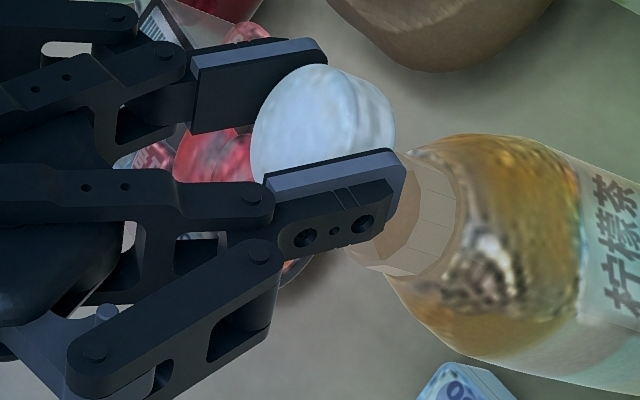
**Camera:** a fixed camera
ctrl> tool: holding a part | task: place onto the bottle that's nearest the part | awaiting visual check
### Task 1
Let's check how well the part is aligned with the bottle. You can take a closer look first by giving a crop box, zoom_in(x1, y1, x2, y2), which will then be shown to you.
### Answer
zoom_in(250, 40, 530, 320)
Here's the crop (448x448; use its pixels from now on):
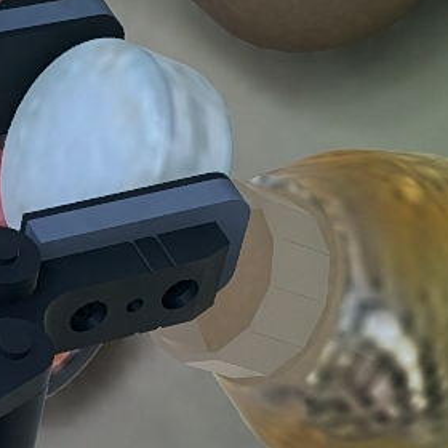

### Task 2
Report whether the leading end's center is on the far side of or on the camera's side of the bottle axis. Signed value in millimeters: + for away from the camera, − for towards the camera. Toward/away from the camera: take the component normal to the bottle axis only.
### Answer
-4.1
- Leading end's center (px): (148, 176)
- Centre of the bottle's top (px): (207, 270)
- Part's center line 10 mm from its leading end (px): (106, 161)
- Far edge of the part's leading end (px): (75, 153)
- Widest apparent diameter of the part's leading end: 232 px
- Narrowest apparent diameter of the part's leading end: 157 px
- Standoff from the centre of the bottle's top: 24.3 mm
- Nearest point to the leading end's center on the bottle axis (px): (110, 239)
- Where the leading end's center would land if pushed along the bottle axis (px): (245, 210)
